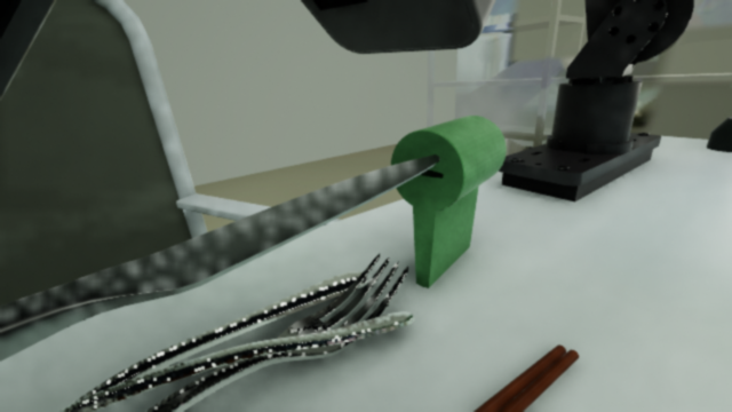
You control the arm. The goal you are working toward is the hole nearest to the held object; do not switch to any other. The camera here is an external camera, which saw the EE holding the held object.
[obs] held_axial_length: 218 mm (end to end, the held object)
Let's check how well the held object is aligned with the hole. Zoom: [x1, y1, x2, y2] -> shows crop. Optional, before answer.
[320, 20, 540, 240]
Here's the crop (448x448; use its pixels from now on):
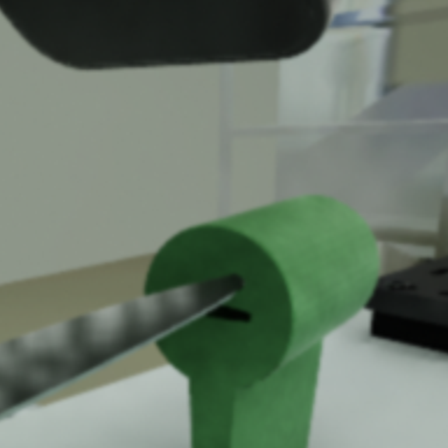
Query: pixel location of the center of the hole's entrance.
[212, 310]
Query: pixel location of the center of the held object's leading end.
[238, 276]
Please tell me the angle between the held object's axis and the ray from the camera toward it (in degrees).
32
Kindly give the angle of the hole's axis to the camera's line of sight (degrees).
33
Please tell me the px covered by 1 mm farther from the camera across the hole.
4.0
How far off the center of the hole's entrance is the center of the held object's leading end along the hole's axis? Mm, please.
10 mm
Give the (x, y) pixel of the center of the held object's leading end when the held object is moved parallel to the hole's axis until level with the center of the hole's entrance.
[263, 265]
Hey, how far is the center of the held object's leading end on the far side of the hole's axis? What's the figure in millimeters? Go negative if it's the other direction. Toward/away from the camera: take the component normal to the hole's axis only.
-15
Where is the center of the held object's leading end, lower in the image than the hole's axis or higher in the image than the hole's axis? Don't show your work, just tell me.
Higher
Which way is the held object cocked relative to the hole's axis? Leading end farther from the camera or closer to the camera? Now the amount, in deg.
2° closer
